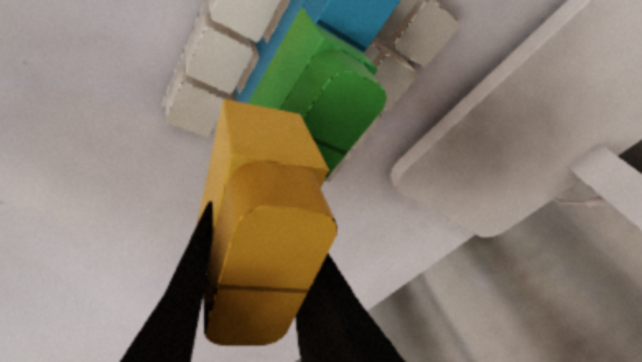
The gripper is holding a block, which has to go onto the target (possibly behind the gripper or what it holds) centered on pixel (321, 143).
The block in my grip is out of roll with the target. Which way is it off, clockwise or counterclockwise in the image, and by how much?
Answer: Counterclockwise, by 14°.
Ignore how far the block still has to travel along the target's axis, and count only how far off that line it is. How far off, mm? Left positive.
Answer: 34 mm
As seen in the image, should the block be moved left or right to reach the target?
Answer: Right
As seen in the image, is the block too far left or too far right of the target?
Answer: Too far left
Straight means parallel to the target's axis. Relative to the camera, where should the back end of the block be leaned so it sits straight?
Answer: Away from the camera
